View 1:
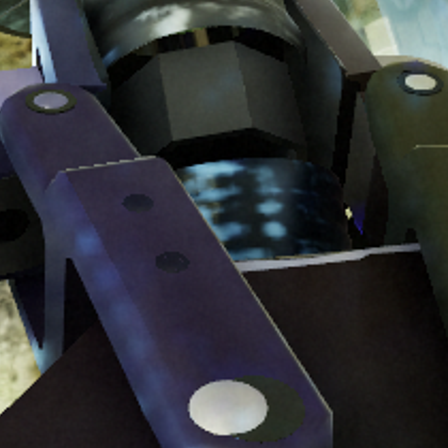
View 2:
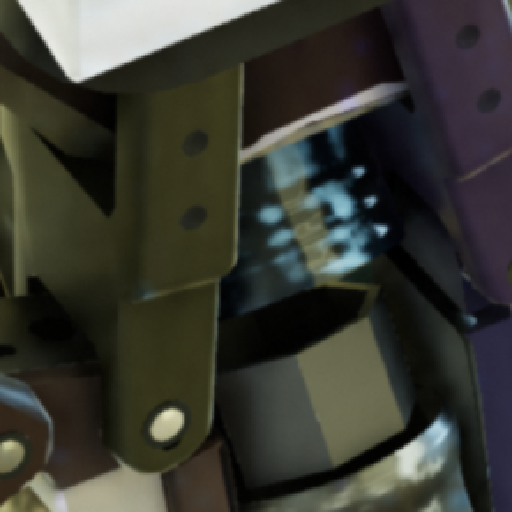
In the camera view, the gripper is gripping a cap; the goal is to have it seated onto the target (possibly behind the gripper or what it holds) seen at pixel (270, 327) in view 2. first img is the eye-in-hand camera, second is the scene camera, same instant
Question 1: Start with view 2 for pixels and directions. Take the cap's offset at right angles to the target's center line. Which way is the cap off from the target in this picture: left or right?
right

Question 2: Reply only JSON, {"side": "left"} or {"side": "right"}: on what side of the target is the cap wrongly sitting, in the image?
{"side": "right"}

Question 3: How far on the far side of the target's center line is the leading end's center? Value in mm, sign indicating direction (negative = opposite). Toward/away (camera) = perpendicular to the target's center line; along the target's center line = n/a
-2.8

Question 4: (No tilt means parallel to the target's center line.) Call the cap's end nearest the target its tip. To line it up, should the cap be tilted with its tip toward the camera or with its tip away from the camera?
Tilt it 9.6° with its tip away from the camera.

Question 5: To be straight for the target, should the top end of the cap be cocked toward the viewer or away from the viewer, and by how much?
Toward the viewer, 9.6°

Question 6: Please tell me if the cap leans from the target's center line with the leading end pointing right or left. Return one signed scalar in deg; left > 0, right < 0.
-2.6

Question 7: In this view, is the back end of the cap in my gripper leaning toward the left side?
Yes
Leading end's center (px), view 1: (220, 205)
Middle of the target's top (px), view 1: (216, 183)
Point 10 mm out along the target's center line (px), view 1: (228, 248)
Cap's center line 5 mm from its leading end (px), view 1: (224, 241)
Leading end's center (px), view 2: (273, 285)
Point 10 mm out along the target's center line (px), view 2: (243, 247)
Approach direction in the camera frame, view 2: [0.30, 0.91, 0.29]
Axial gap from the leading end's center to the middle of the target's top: 5.3 mm
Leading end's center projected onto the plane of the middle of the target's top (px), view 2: (288, 328)
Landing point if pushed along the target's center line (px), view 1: (213, 171)
